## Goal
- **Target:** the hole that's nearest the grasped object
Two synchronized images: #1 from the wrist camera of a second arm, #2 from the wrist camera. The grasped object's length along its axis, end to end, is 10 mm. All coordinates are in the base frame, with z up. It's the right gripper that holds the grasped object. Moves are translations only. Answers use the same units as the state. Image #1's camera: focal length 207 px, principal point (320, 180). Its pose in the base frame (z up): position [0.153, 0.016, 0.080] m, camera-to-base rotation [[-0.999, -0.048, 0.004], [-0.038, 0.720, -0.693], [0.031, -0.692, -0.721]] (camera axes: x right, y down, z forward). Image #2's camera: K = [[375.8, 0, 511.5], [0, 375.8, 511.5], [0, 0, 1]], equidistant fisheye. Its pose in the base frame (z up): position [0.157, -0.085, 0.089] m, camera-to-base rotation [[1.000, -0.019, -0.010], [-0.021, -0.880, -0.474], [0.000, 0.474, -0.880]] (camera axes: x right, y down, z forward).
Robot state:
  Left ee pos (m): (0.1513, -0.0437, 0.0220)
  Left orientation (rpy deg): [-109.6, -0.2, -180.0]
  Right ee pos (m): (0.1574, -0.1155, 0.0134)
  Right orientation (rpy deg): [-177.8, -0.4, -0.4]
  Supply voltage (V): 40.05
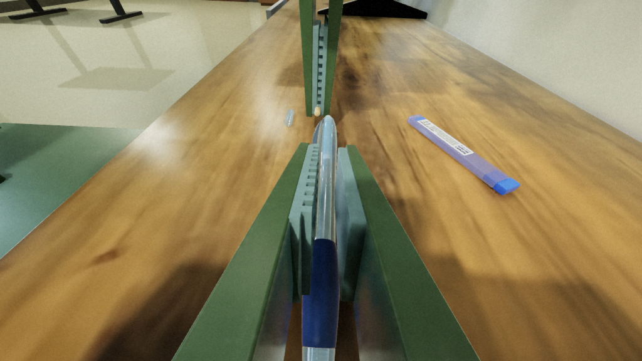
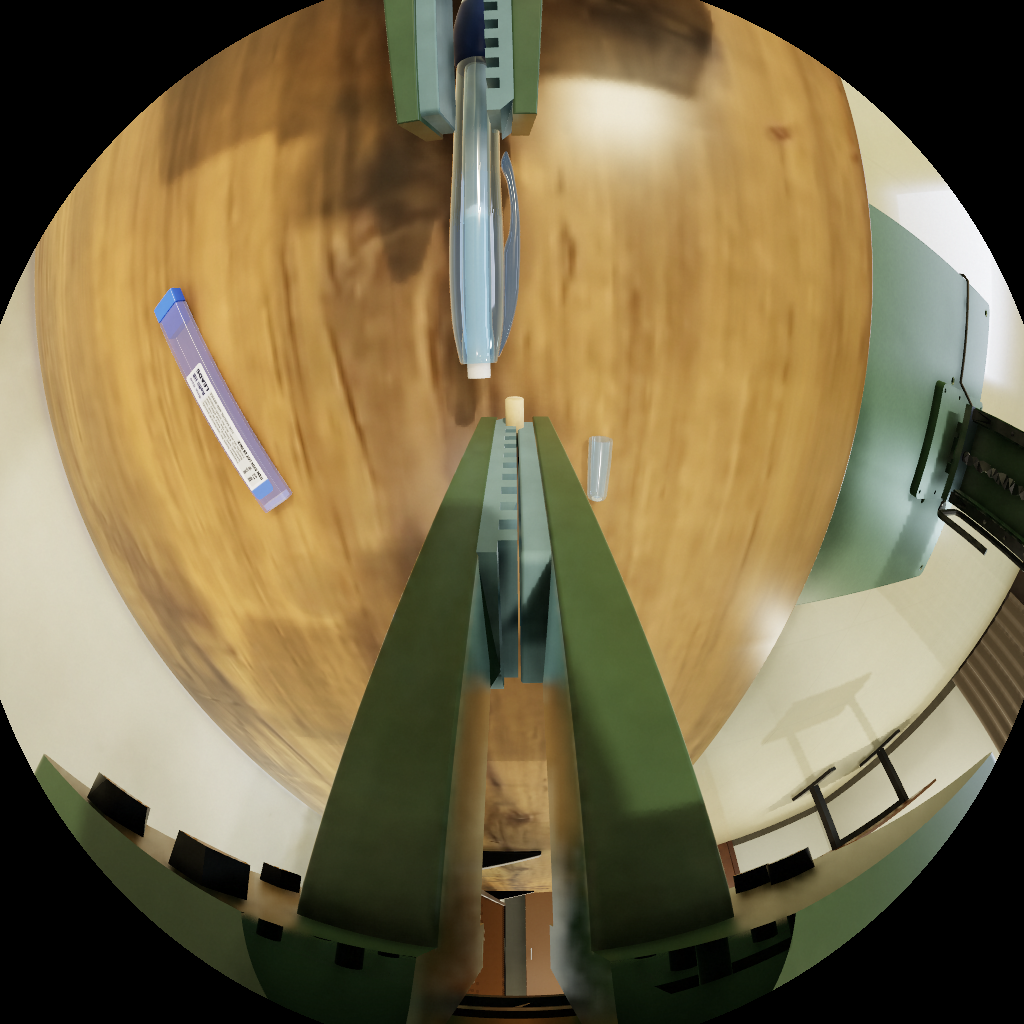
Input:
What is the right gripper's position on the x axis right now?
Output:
0.1574 m
